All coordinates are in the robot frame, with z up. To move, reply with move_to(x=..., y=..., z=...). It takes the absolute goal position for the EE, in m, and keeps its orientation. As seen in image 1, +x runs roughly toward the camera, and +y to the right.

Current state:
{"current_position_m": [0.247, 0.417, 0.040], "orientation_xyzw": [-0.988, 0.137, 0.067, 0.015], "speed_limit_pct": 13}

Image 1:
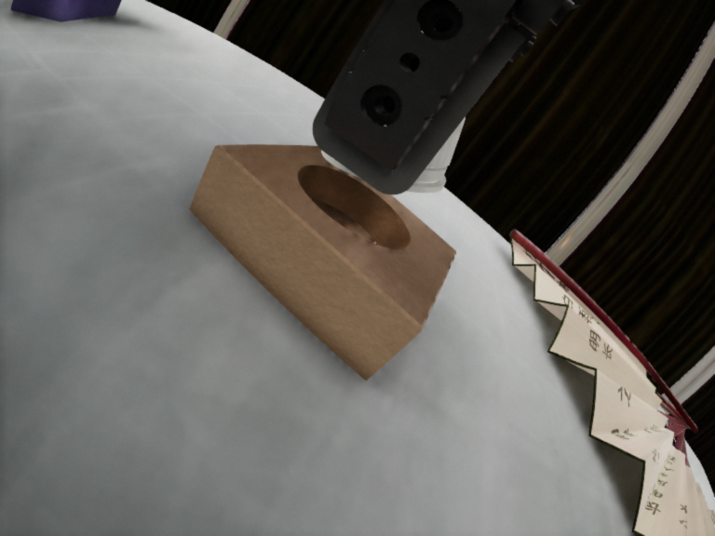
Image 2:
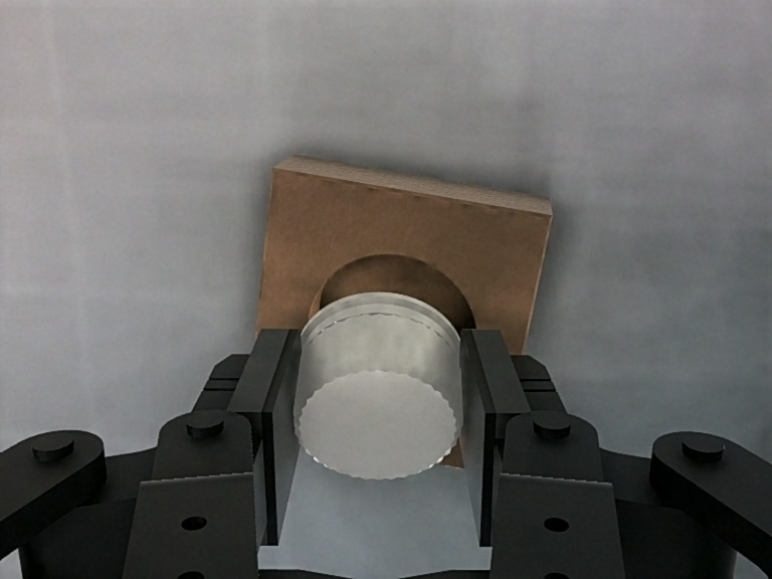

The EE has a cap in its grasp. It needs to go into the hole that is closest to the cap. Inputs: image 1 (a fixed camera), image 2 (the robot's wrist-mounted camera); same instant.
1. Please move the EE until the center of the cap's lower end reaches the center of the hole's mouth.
move_to(x=0.248, y=0.417, z=0.028)
